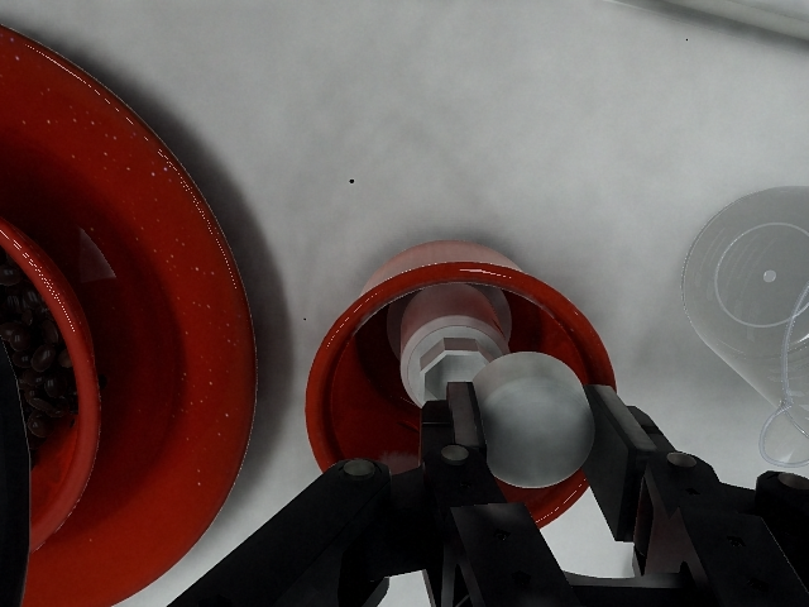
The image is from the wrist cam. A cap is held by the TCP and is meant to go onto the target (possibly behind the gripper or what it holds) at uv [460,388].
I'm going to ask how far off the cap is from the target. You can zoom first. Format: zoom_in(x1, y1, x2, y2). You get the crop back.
zoom_in(380, 260, 660, 540)
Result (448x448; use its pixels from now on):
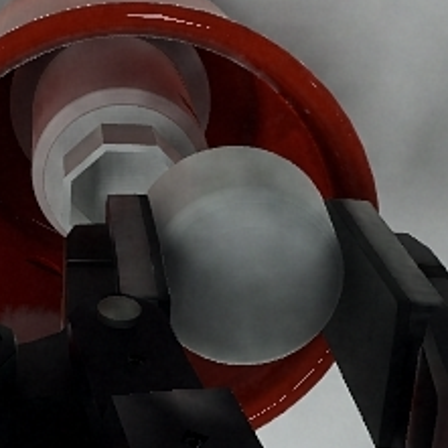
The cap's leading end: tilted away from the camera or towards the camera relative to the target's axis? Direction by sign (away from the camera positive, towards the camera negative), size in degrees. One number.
-1
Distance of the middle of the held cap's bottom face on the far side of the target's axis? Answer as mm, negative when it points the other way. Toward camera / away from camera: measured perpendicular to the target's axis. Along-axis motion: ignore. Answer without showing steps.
-1.9
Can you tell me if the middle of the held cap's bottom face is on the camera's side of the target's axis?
Yes
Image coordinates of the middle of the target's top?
(128, 205)
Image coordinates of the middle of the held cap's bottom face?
(230, 238)
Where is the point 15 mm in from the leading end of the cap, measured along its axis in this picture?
(247, 282)
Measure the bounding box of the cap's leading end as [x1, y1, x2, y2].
[132, 146, 328, 325]
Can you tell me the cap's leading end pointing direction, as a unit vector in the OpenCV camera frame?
[0.02, -0.28, 0.96]
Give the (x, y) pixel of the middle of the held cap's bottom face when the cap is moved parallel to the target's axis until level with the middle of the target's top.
(206, 175)
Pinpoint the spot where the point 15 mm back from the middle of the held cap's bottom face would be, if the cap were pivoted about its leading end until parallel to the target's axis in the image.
(247, 280)
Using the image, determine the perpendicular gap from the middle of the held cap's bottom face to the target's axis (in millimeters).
16.0 mm
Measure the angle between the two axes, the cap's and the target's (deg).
1 degree
